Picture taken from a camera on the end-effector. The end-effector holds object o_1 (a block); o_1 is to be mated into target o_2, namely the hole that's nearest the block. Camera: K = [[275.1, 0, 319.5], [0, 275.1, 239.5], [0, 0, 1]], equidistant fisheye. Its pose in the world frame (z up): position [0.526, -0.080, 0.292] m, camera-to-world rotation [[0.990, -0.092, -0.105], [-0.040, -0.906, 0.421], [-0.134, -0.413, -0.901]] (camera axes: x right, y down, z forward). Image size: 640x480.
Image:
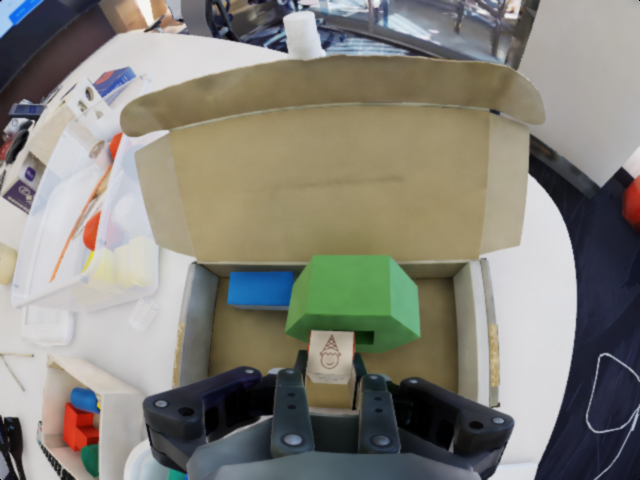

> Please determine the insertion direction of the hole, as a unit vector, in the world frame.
[0.12, 0.97, -0.23]

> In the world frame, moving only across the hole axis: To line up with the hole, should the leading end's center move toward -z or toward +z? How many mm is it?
Hard to tell from this view: somewhere between 5 mm -z and 5 mm +z. A closer look or another angle would help.

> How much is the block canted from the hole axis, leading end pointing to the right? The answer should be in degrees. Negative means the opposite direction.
-1

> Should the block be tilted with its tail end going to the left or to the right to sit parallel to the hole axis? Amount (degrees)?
Left, 1°

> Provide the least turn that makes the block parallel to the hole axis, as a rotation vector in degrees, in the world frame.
[4, -1, -1]

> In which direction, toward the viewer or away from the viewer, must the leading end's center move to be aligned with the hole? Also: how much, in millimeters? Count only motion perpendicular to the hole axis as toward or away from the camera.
Can't tell exactly from this view: somewhere between 4 mm toward and 6 mm away. A closer look or another angle would help.

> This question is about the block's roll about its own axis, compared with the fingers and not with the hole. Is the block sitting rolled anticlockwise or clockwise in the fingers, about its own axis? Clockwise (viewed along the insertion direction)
Anticlockwise

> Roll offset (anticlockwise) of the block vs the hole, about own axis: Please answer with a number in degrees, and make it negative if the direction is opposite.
-1

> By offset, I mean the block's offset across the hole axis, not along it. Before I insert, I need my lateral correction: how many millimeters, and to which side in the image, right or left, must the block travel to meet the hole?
11 mm, right

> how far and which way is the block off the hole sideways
11 mm left

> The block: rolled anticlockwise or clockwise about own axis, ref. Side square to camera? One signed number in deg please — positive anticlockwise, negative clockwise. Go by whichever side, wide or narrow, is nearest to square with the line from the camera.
+6

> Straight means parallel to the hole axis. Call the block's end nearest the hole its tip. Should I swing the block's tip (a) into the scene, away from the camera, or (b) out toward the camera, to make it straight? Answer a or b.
b

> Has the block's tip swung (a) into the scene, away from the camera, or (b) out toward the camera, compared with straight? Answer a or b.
a

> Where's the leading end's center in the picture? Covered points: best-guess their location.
[334, 339]

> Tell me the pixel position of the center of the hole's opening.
[351, 337]

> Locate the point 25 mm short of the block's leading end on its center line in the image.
[331, 375]

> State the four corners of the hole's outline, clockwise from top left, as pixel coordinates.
[325, 329], [374, 331], [373, 344], [331, 343]

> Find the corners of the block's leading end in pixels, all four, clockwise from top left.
[310, 329], [354, 331], [355, 346], [316, 345]

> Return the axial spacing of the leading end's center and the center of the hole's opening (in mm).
2 mm

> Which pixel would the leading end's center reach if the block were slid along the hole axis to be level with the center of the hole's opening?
[334, 335]

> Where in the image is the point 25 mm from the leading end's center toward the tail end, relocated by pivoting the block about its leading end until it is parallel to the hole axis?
[330, 375]
